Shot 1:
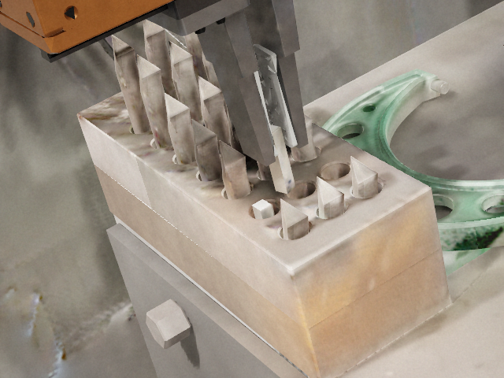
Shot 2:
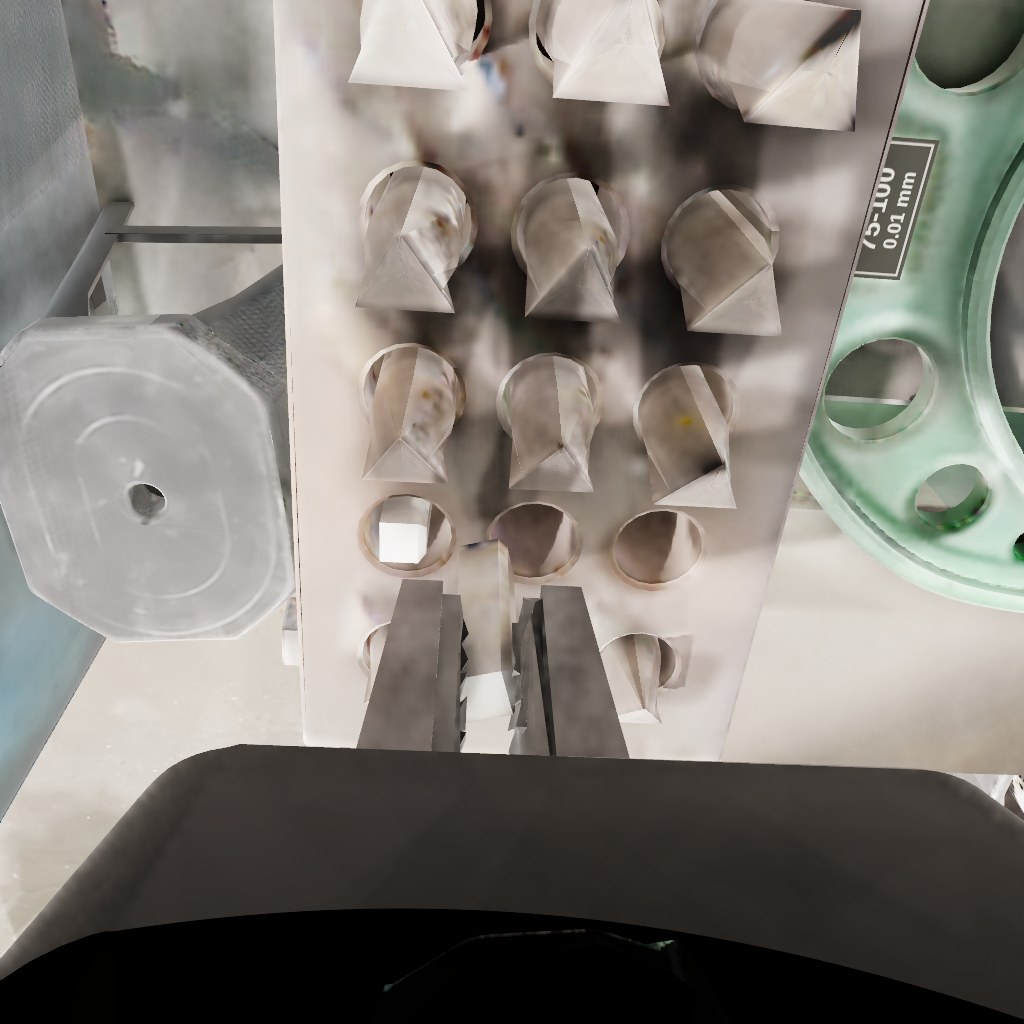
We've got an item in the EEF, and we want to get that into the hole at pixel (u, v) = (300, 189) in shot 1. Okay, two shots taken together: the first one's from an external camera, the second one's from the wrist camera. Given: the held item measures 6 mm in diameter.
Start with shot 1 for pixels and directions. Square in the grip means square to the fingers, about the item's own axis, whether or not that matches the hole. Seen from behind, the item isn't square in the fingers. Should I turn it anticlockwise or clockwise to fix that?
clockwise
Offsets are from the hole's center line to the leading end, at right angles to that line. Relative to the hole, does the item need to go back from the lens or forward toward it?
Back from the lens, 3.2 mm.
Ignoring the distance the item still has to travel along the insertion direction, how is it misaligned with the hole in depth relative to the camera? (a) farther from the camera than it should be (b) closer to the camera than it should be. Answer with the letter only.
b
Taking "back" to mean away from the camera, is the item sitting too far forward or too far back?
too far forward
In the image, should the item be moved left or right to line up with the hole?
Right
